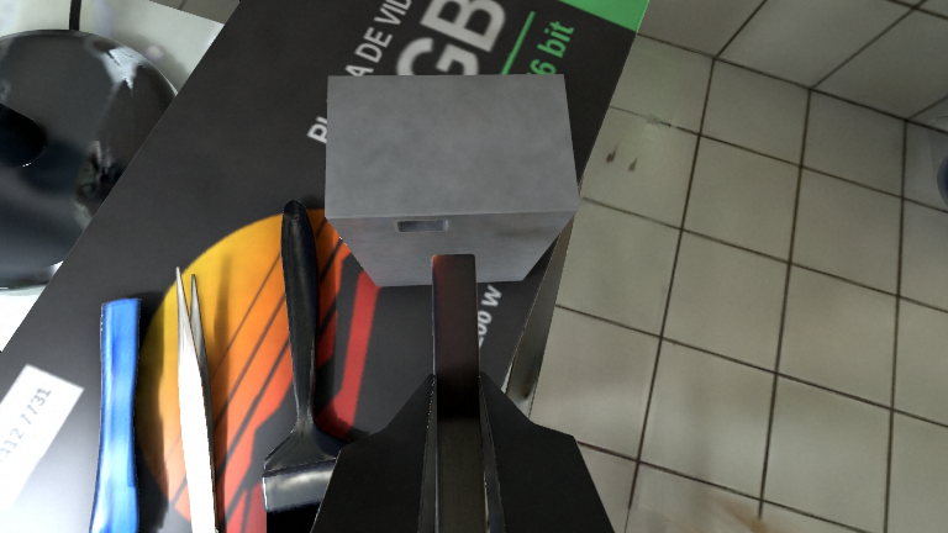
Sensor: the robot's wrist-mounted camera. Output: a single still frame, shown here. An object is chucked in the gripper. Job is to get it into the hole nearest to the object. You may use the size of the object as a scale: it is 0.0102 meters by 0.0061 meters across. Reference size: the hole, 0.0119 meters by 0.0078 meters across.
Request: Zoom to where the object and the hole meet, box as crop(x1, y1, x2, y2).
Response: crop(350, 160, 620, 430)
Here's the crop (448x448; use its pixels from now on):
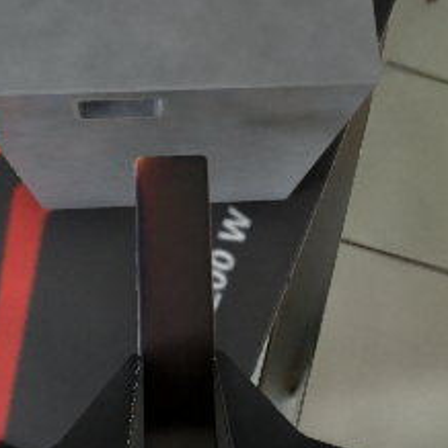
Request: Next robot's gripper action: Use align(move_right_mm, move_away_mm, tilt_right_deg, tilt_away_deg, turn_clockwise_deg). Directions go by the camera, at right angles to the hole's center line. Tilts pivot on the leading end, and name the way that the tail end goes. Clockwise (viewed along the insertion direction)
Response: align(-7.1, 0.7, 1, 0, 2)
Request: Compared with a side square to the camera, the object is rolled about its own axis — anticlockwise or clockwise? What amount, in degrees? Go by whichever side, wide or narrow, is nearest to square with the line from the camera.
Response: 0 degrees
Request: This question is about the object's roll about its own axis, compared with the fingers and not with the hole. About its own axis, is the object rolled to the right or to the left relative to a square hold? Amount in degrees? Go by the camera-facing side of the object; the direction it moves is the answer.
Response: 0 degrees
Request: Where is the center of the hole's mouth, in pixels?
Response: (120, 109)
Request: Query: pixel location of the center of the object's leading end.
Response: (171, 159)
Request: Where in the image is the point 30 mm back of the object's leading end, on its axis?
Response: (178, 376)
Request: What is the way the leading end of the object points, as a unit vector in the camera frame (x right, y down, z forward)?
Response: [-0.04, -0.97, 0.24]
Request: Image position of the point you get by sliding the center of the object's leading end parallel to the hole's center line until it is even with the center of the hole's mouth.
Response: (169, 106)
